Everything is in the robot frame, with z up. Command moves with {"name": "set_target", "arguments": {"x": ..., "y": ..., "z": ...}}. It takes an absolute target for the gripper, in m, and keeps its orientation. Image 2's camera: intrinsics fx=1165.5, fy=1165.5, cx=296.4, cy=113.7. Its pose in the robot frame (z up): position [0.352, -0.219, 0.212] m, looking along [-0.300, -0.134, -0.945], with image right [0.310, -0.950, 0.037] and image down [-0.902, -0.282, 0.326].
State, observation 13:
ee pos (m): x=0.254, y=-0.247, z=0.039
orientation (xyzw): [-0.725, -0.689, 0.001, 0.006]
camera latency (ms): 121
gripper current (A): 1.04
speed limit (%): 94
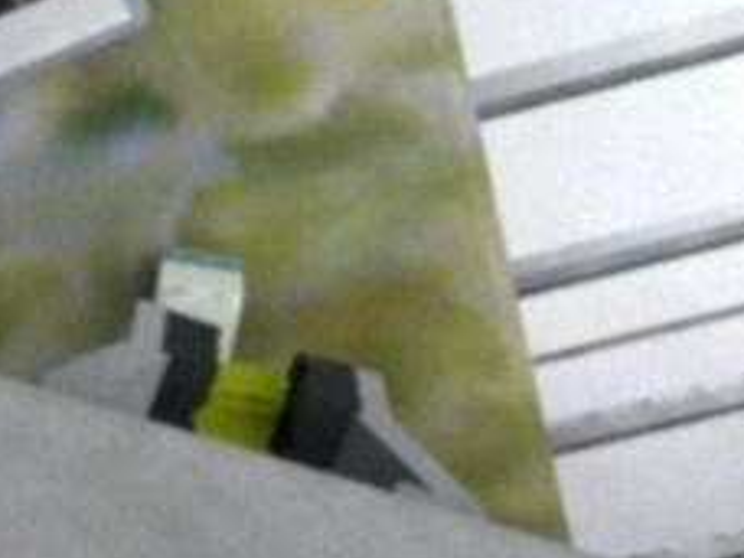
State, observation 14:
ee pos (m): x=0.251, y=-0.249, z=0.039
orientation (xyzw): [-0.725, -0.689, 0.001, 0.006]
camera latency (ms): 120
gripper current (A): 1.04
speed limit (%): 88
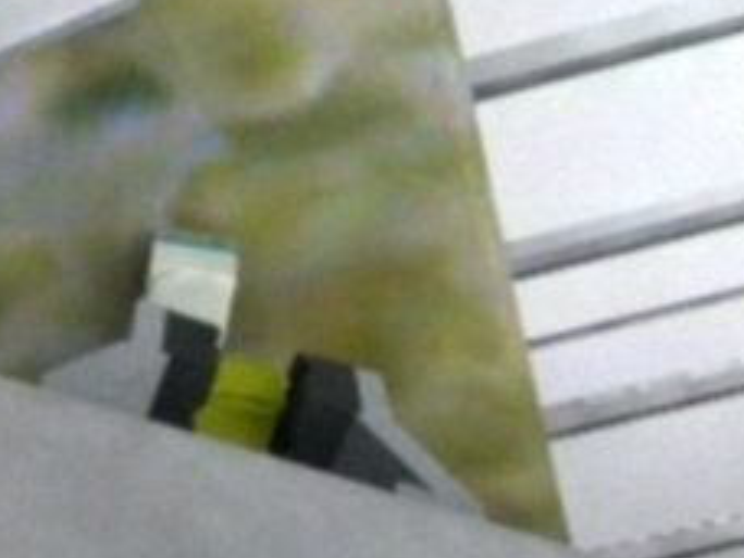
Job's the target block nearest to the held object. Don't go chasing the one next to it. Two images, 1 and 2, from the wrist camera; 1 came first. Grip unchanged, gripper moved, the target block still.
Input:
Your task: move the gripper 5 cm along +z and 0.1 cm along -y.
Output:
{"name": "set_target", "arguments": {"x": 0.251, "y": -0.250, "z": 0.089}}
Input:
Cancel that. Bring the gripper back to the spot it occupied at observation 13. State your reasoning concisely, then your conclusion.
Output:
Now at x=0.251, y=-0.249, z=0.039
Move by x=0.003, y=0.002, z=0.000
x: 0.251 + 0.003 = 0.254
y: -0.249 + 0.002 = -0.247
z: 0.039 + 0.000 = 0.039
Final answer: {"name": "set_target", "arguments": {"x": 0.254, "y": -0.247, "z": 0.039}}
